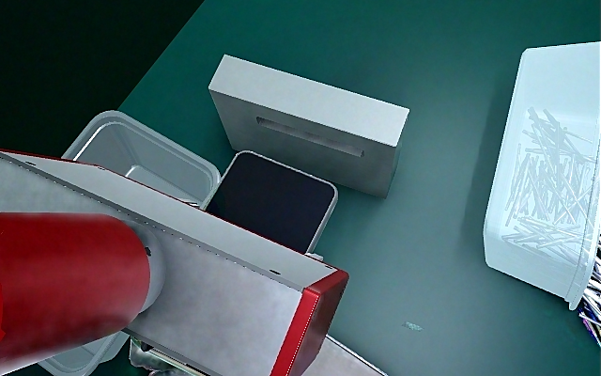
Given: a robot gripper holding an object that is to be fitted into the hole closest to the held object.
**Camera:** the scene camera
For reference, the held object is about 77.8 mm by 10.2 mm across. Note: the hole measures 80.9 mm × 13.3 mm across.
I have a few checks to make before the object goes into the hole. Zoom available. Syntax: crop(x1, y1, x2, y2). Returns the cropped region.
crop(60, 6, 430, 376)
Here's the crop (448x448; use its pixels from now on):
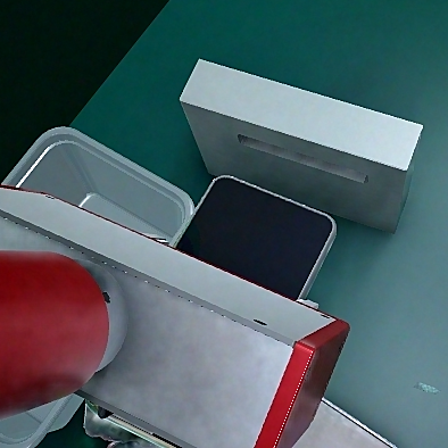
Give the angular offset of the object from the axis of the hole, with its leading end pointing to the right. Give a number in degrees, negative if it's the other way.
5
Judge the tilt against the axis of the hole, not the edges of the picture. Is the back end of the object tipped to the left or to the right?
left
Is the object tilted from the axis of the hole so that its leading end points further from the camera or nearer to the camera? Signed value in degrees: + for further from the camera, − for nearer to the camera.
6
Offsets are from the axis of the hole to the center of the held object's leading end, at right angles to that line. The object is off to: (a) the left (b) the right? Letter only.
a
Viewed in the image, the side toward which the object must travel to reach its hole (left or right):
Right
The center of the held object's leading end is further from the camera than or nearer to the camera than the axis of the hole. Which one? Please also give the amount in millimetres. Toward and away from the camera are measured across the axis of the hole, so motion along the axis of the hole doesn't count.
Nearer, 1.4 mm
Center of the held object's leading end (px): (279, 197)
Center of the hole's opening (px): (301, 158)
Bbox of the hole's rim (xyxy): [236, 133, 368, 184]
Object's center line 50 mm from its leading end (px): (238, 270)
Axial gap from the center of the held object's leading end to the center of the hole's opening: 28.0 mm
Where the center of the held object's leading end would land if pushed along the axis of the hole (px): (296, 155)
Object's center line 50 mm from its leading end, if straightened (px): (245, 276)
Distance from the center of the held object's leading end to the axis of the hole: 3.9 mm
